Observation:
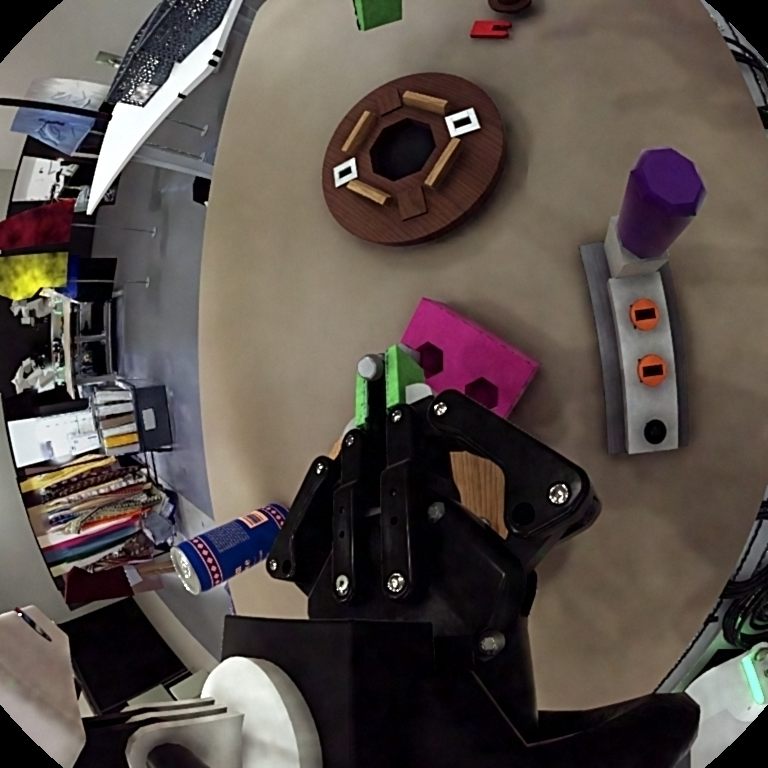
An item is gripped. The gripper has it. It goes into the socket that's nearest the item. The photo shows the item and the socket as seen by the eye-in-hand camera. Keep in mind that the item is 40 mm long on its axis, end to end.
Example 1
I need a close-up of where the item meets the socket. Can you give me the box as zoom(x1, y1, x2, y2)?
zoom(320, 320, 460, 460)
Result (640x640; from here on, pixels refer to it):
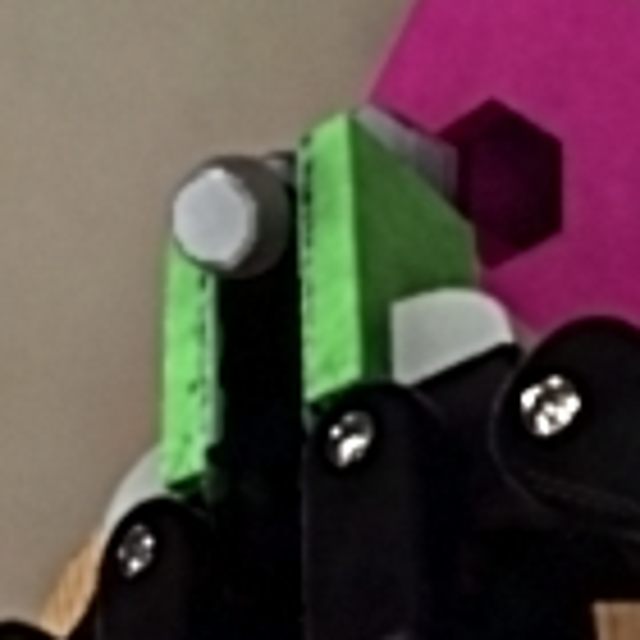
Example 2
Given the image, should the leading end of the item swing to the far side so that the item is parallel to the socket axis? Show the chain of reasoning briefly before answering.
If it were straight, the item would be seen about 28° from end-on
It's seen about 25° from end-on
Its back end leans 28 - 25 = 3° to the near side, so its leading end points to the far side
=> No
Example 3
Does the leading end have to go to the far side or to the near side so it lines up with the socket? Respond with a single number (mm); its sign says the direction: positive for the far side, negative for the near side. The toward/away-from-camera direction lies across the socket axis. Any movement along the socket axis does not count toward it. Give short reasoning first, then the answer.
Leading end at (386, 195), socket at (492, 183)
Gap along the axis ≈ 29.7 mm
Pushed straight in, it lands at (492, 182)
Its miss has a component of 0.0 px to the far side
Scale that way ≈ 6.83 px/mm
Offset = 0.0 / 6.83 = 0.0 mm
=> 0.0
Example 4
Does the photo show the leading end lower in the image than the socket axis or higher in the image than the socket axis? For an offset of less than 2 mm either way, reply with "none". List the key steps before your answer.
Leading end at (386, 195), socket at (492, 183)
Gap along the axis ≈ 29.7 mm
Pushed straight in, it lands at (492, 182)
Its miss has a component of 1.4 px toward the top of the picture
Scale that way ≈ 7.53 px/mm
Offset = 1.4 / 7.53 = 0.2 mm
=> none
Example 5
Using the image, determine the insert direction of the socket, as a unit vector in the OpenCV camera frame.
[0.52, -0.11, 0.84]
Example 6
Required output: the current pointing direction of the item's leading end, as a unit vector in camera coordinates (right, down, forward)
[0.46, -0.11, 0.88]
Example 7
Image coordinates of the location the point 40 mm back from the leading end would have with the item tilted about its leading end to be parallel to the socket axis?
(187, 221)
